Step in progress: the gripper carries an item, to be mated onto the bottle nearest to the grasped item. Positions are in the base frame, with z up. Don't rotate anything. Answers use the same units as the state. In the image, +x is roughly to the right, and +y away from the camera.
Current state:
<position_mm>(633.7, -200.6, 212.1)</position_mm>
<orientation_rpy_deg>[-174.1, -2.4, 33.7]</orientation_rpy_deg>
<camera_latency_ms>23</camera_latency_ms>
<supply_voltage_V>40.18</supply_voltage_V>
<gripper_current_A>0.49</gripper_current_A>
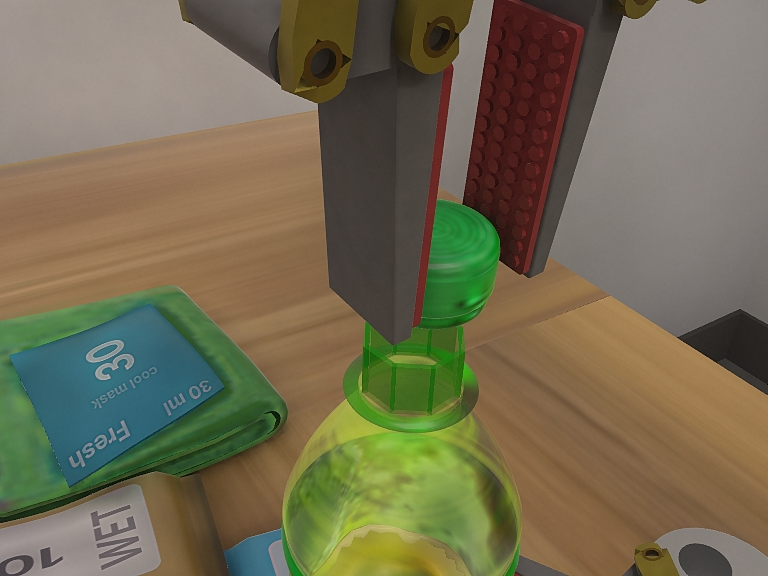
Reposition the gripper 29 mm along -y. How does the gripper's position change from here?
(0.0, -29.0, 0.0)
